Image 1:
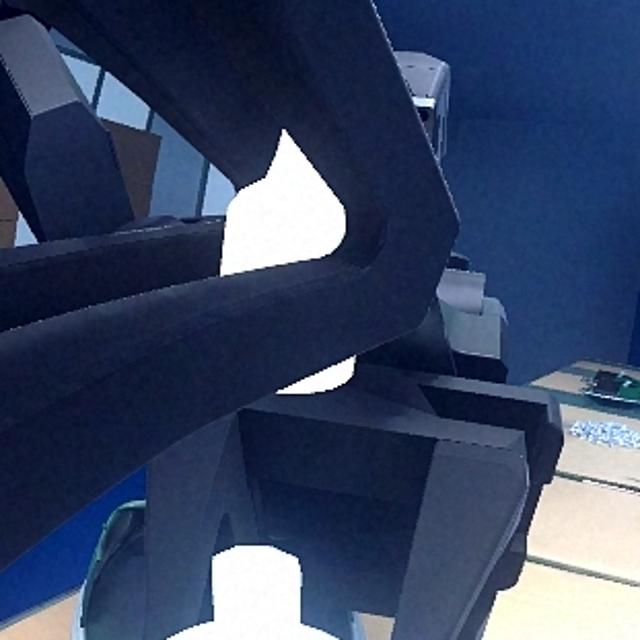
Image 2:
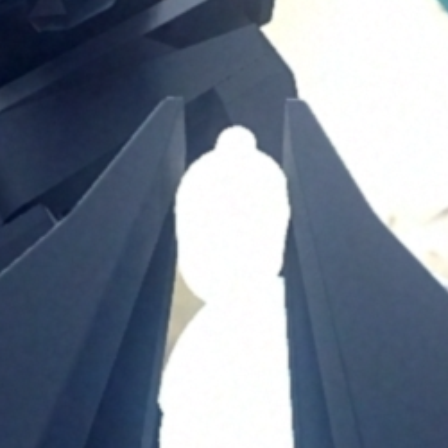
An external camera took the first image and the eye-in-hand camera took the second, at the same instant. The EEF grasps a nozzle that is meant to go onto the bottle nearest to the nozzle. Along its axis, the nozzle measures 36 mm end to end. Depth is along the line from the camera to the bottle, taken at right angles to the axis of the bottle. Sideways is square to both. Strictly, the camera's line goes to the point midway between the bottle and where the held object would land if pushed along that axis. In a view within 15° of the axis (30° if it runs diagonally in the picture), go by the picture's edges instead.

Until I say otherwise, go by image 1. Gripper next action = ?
Swing the nozzle's rear end 14° farther from the camera, pivoting on its bottom. Shift the nozzle 2 mm left and 3 mm farther from the camera. Then push it straight on.

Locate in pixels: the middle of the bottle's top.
x=256, y=565

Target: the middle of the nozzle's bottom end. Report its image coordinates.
x=283, y=363

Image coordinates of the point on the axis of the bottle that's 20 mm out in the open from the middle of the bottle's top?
x=261, y=426

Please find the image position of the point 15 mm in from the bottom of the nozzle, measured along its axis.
x=296, y=240

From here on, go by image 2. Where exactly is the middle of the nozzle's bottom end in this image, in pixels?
x=231, y=246

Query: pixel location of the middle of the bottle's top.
x=243, y=333

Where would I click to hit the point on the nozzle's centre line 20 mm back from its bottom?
x=230, y=193

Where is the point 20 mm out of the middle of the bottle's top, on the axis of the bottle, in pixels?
x=221, y=277

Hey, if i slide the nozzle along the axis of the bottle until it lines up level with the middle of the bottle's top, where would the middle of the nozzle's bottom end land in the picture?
x=260, y=330

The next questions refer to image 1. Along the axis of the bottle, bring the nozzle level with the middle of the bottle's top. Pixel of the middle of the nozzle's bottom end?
x=271, y=575
